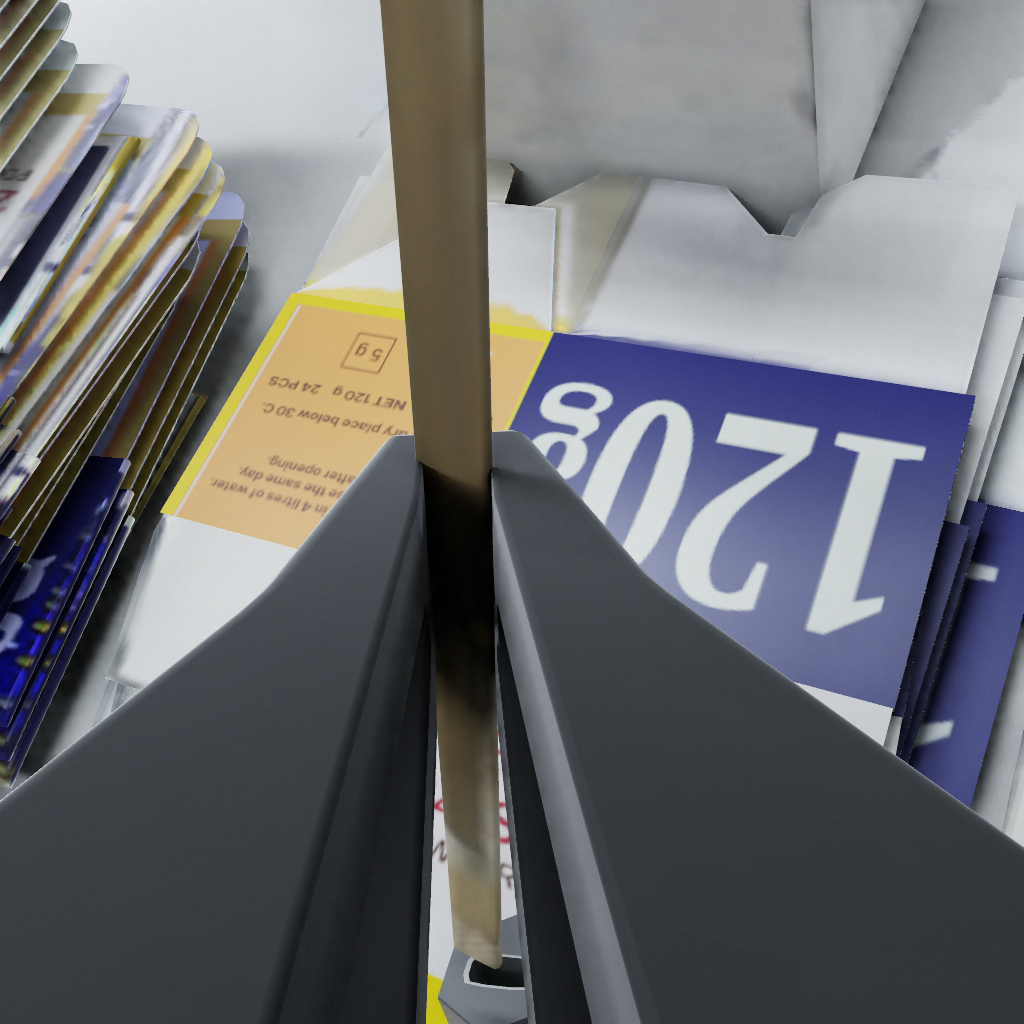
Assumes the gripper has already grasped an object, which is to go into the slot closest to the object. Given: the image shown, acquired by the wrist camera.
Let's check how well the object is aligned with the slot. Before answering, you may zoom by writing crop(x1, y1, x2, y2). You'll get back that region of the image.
crop(380, 744, 660, 1024)
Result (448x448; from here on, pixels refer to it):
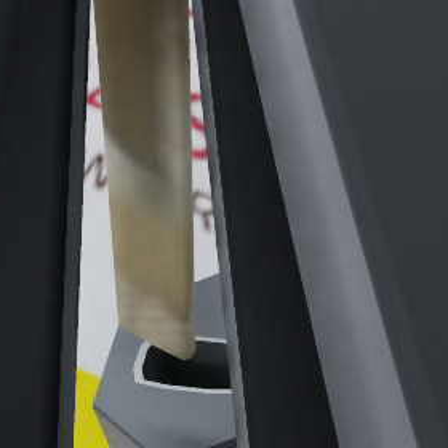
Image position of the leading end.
[156, 333]
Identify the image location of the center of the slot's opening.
[194, 363]
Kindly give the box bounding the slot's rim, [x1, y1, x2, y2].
[141, 338, 247, 389]
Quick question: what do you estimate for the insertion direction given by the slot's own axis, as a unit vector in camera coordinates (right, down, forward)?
[0.22, 0.82, 0.52]
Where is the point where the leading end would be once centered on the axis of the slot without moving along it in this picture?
[158, 264]
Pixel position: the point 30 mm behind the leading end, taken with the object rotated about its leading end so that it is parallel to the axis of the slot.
[49, 53]
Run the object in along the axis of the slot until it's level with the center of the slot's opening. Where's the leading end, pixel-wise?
[194, 433]
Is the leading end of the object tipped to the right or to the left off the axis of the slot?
Left
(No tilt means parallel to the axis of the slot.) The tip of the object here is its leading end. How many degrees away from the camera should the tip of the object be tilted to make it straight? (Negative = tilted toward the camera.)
-12°
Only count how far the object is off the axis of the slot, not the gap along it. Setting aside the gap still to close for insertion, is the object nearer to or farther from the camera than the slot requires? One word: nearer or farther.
nearer
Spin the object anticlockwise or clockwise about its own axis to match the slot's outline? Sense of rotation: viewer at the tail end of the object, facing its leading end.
Anticlockwise
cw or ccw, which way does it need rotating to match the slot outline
ccw
